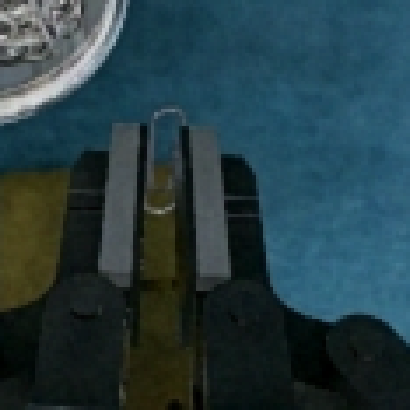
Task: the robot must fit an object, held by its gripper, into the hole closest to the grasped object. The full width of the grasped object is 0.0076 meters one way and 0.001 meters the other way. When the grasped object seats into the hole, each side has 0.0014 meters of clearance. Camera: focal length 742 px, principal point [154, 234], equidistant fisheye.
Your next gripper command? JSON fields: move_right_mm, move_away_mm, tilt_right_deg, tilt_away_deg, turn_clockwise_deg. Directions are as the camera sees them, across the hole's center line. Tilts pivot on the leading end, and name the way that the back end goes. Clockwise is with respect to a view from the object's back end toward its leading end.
{"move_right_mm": 0.1, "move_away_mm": -0.2, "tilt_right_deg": 0, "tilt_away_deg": 2, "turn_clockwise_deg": 1}
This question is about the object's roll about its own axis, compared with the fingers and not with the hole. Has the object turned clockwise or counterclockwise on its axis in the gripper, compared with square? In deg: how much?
Hard to tell from this view: probably between 7° clockwise and 26° counterclockwise. I'd look again from closer, or from another side.
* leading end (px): [159, 212]
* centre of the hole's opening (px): [154, 285]
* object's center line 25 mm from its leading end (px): [165, 123]
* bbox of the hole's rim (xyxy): [132, 277, 176, 292]
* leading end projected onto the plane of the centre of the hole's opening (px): [154, 284]
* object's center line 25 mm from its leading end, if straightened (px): [165, 121]
